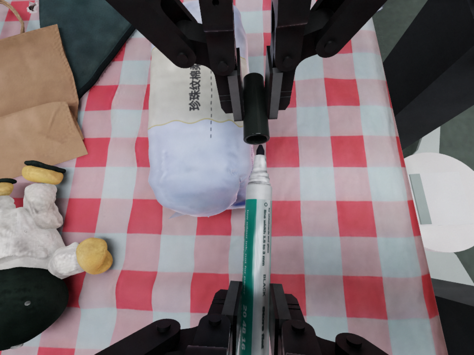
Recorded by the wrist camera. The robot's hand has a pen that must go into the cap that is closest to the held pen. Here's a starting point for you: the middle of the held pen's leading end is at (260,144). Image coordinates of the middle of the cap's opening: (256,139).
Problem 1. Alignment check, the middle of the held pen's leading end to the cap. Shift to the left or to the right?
left
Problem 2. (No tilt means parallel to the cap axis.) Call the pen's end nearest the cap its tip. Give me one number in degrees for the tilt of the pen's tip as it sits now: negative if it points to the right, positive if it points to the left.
-5°
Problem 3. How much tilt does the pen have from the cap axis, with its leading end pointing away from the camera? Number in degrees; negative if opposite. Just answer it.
-2
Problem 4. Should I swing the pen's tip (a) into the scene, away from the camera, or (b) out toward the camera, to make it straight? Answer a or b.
a
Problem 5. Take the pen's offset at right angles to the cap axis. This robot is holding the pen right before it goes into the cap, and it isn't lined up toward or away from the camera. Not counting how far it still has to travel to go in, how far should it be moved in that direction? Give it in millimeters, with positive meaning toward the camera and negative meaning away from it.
+4 mm
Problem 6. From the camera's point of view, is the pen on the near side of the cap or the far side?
The far side.
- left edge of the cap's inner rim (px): (246,140)
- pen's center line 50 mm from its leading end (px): (257,225)
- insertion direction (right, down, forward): [-0.03, -0.96, 0.26]
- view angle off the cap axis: 66 degrees
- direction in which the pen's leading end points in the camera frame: [0.05, -0.97, 0.22]
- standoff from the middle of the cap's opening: 2 mm
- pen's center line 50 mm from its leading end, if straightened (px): (265,225)
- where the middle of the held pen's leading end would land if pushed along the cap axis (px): (260,142)
